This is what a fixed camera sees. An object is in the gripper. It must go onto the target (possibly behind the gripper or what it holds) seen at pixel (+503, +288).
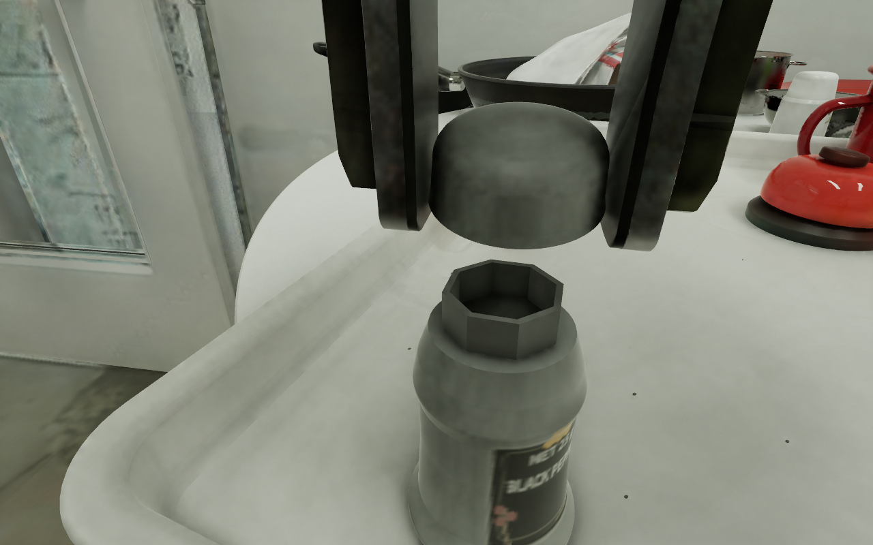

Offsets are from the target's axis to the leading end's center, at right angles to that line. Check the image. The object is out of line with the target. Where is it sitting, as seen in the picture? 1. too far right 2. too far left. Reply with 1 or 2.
1
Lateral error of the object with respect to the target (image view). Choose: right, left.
Right
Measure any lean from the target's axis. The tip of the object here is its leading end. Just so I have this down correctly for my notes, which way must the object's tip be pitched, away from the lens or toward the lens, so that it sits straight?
Toward
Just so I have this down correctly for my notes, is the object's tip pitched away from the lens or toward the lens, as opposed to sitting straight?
Away
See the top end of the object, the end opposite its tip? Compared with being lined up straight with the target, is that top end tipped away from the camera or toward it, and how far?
Toward the camera, 12 degrees.
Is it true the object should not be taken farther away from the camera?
No
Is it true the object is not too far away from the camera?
Yes
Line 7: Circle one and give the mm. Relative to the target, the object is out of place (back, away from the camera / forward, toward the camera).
Forward, toward the camera, 1.5 mm
